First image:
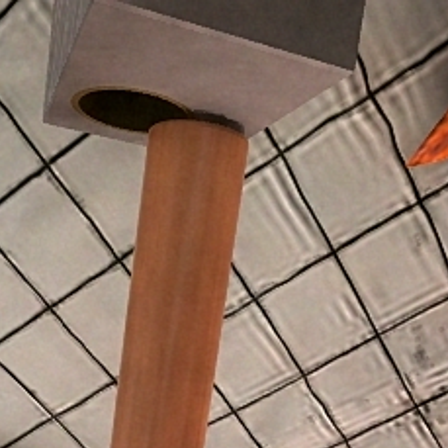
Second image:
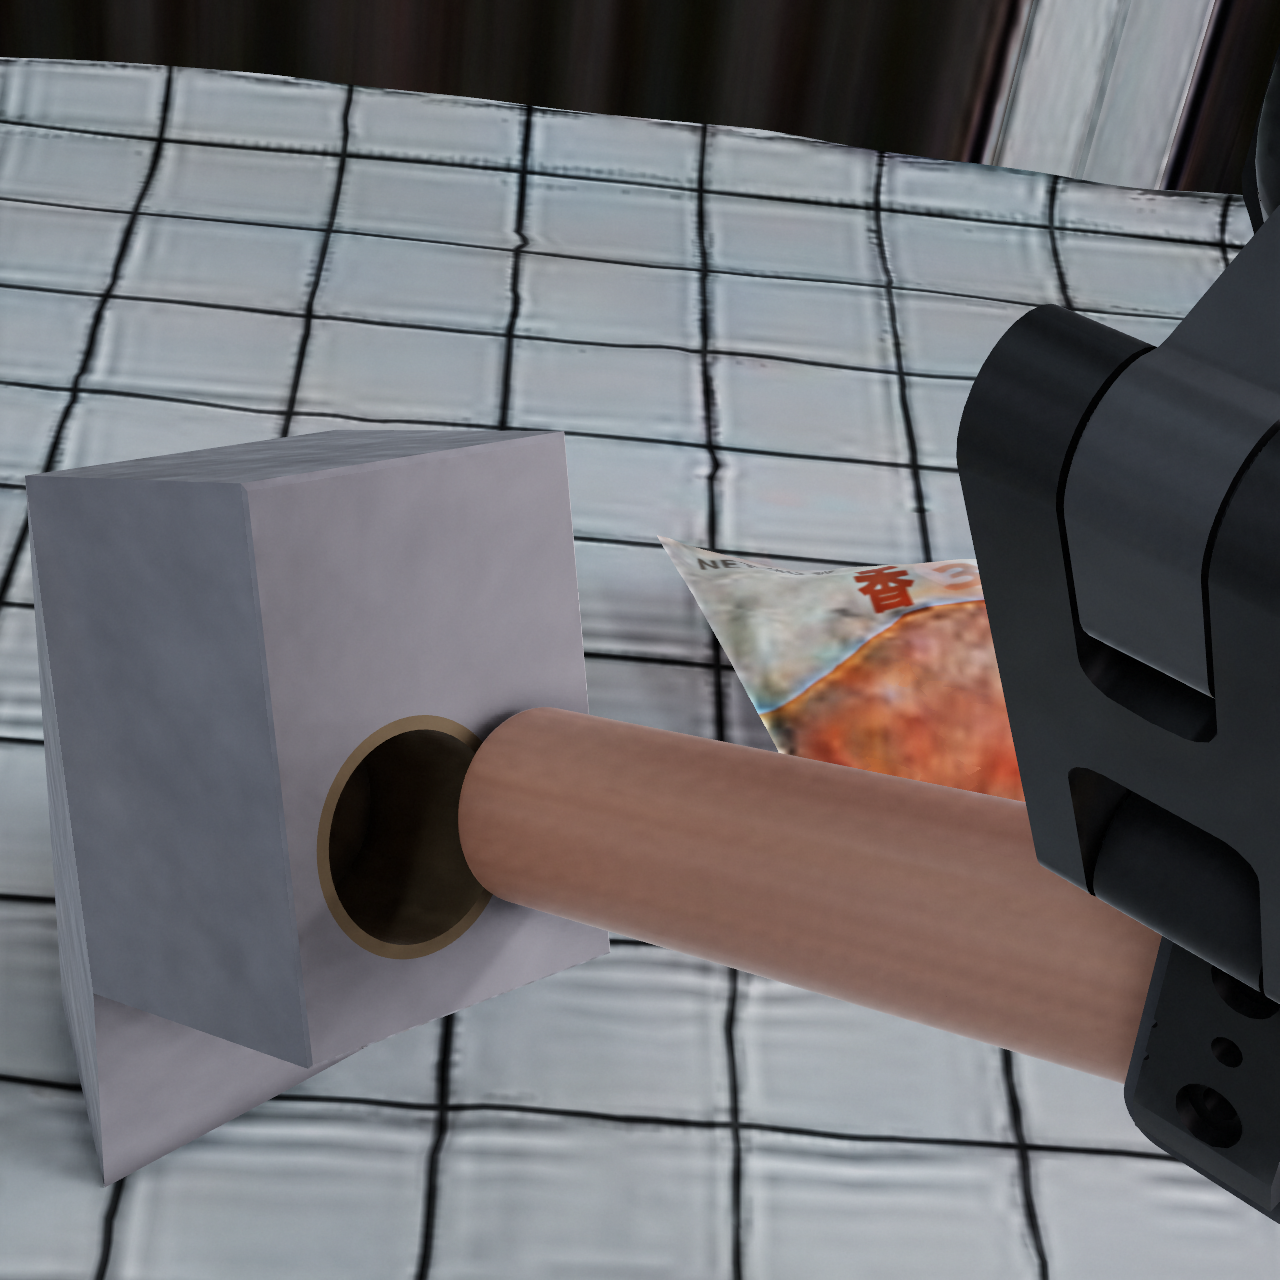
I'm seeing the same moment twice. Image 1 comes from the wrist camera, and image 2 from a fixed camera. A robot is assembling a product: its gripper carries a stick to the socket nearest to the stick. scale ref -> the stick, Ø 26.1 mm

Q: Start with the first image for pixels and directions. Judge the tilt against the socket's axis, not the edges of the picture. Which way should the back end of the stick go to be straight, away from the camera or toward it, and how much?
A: Toward the camera, 3 degrees.

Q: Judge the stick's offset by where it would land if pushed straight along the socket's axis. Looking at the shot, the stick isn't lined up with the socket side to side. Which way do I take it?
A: Left

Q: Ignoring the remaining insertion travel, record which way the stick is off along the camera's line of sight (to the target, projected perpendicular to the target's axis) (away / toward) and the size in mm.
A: Away, 4.4 mm
